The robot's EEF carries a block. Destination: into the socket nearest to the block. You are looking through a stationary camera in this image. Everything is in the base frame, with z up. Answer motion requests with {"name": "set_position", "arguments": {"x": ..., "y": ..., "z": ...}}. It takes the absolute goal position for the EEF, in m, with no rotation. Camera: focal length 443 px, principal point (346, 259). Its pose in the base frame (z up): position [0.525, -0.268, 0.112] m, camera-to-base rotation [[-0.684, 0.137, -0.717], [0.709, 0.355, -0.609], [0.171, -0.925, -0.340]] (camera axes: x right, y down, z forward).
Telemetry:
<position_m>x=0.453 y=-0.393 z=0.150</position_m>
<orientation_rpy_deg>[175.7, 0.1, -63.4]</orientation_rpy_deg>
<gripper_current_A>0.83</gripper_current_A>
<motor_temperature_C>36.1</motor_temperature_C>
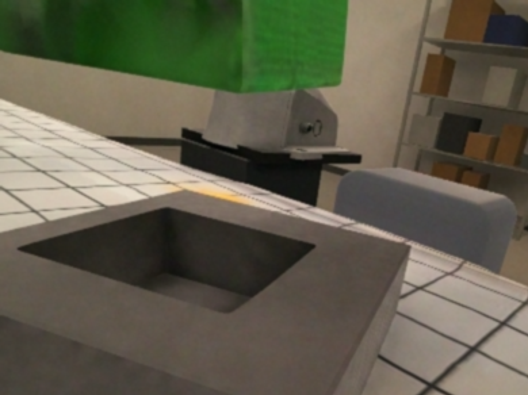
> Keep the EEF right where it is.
{"name": "set_position", "arguments": {"x": 0.453, "y": -0.393, "z": 0.150}}
